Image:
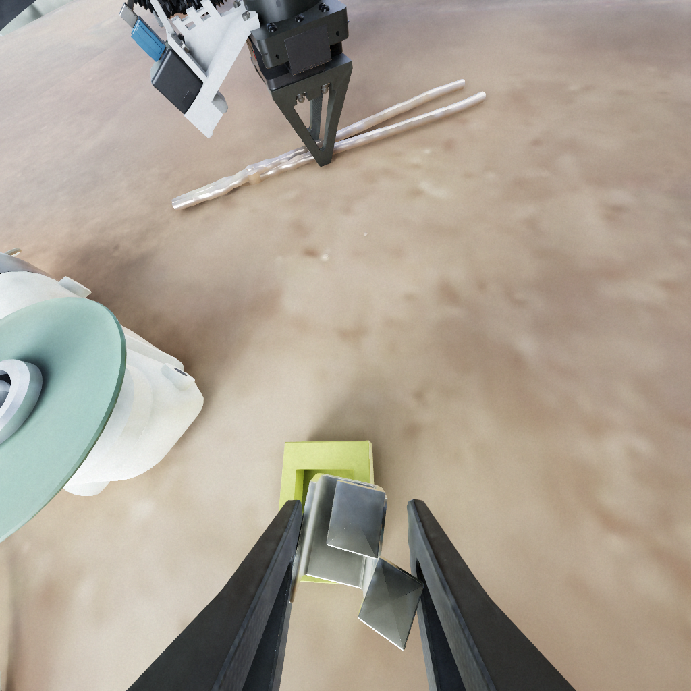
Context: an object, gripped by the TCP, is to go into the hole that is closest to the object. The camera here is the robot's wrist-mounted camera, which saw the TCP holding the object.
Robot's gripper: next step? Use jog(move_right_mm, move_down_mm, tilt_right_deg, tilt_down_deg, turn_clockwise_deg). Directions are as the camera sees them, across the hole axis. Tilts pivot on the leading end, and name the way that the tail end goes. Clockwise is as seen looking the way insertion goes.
jog(-10.2, -2.0, -7, -6, -11)
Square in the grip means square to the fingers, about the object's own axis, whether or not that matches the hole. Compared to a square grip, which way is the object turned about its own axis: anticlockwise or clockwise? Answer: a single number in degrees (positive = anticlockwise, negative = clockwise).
-10
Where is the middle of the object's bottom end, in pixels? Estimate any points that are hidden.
(341, 525)
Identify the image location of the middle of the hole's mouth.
(323, 511)
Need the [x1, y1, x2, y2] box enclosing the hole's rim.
[289, 469, 355, 562]
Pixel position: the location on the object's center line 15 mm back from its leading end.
(339, 543)
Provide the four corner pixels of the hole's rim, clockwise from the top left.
(296, 469), (353, 469), (355, 562), (289, 559)
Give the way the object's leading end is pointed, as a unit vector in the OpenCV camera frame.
[0.03, 0.32, 0.95]
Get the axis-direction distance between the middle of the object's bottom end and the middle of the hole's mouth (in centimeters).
1.31 cm
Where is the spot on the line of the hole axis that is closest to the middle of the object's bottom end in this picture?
(315, 518)
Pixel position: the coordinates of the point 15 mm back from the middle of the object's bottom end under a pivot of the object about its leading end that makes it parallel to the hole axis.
(334, 537)
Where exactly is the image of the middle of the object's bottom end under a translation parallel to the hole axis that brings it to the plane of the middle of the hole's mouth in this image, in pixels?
(346, 518)
